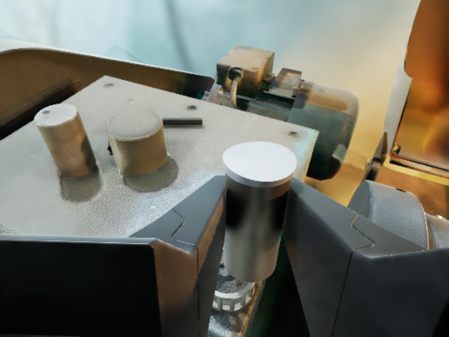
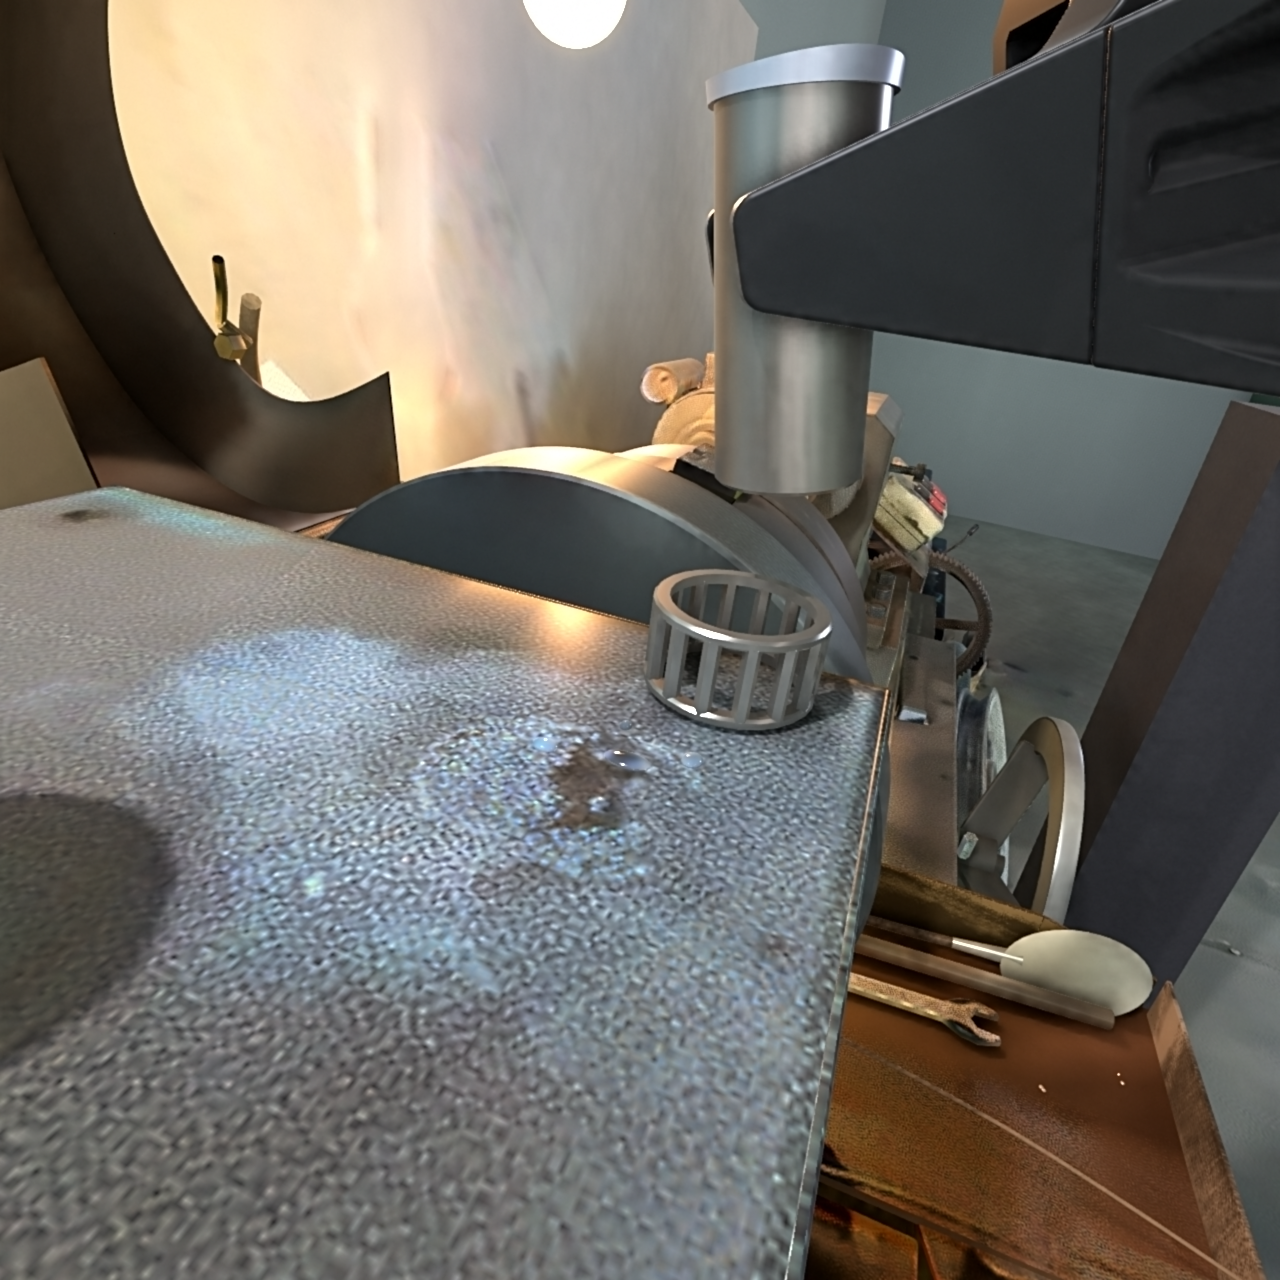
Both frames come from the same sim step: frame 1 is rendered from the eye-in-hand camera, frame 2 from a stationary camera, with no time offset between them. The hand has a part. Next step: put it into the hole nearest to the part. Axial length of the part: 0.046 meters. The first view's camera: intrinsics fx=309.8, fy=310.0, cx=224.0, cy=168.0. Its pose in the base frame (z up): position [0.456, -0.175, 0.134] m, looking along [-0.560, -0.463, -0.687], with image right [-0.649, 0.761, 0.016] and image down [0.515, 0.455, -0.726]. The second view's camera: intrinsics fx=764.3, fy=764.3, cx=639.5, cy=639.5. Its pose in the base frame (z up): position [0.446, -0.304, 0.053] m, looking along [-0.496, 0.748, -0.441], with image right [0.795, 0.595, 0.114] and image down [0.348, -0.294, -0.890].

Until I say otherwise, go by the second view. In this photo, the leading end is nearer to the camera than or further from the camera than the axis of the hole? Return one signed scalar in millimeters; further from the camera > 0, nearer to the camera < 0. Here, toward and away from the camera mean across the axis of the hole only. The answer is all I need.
9
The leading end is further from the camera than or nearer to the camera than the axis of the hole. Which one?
Further
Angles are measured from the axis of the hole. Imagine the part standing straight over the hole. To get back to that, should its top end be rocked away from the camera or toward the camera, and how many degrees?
Away from the camera, 2.3 degrees.
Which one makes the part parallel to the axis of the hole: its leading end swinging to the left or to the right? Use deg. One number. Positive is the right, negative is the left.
-9.0
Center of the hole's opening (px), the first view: (227, 270)
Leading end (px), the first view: (249, 260)
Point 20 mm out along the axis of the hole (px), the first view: (229, 243)
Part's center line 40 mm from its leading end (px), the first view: (257, 173)
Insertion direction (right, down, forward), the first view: [-0.02, 0.73, 0.69]
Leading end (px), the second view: (786, 477)
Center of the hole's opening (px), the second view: (743, 602)
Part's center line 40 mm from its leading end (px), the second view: (800, 131)
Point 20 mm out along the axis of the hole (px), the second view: (770, 457)
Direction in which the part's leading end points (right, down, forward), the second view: [0.05, 0.89, 0.45]
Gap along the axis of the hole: 16 mm
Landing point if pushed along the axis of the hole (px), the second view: (765, 583)
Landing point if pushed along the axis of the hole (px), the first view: (246, 280)
